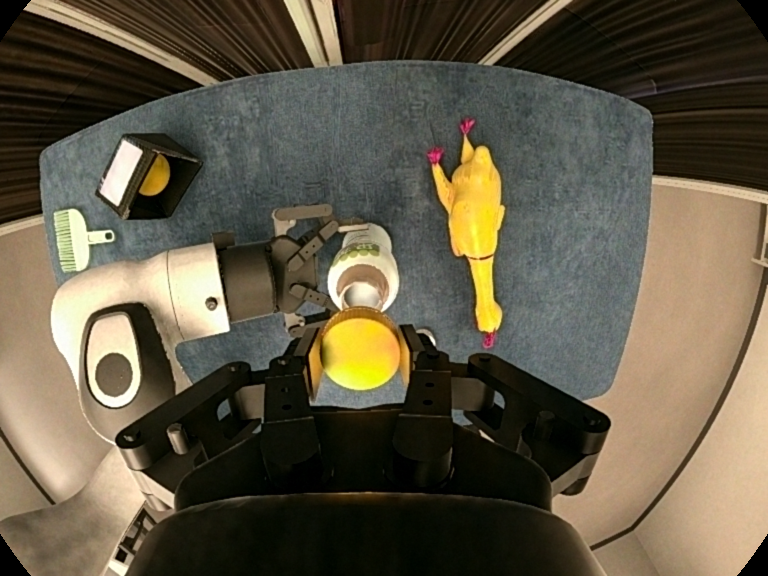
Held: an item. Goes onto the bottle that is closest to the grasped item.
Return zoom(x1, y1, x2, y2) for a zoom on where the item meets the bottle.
zoom(270, 230, 480, 440)
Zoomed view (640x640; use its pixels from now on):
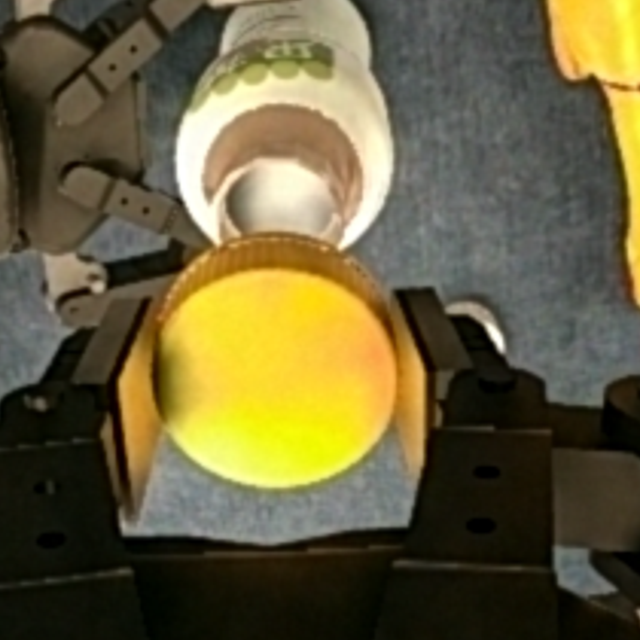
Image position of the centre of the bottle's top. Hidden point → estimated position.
(278, 221)
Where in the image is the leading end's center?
(275, 339)
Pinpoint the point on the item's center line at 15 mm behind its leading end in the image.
(275, 381)
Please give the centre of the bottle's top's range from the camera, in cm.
23.5 cm
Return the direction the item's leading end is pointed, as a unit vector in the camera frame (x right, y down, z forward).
[-0.06, -0.27, 0.96]
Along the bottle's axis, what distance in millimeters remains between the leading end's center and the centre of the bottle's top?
75.8 mm
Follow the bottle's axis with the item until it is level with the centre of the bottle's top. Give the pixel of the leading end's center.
(281, 188)
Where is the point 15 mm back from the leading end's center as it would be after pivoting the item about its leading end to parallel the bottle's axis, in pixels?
(274, 385)
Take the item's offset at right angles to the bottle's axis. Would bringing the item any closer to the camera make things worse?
Yes
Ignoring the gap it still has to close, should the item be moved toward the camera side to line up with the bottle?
No
